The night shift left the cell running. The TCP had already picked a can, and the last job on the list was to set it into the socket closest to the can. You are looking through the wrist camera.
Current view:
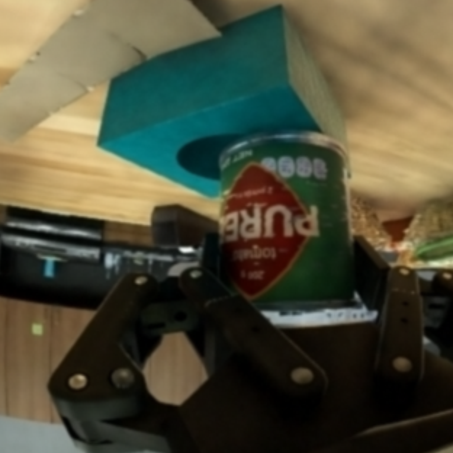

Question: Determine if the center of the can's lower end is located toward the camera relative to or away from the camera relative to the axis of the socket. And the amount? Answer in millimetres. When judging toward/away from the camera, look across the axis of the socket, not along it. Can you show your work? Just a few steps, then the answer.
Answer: Leading end at [283, 160], socket at [238, 162]
Gap along the axis ≈ 2.1 mm
Pushed straight in, it lands at [282, 156]
Its miss has a component of 5.5 px toward the camera
Scale that way ≈ 0.72 px/mm
Offset = 5.5 / 0.72 = 7.6 mm
=> toward, 7.6 mm
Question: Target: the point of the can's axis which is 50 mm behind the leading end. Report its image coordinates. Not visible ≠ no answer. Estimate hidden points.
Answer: [285, 255]
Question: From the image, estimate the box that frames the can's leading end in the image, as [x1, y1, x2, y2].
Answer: [219, 129, 346, 182]
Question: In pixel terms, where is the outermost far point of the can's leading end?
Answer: [279, 182]
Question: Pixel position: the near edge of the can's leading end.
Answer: [287, 129]
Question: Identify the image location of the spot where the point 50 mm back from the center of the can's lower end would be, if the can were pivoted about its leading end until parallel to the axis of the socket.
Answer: [284, 255]
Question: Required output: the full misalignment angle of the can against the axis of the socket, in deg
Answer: 1°
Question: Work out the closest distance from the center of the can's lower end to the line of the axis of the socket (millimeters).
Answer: 25.4 mm
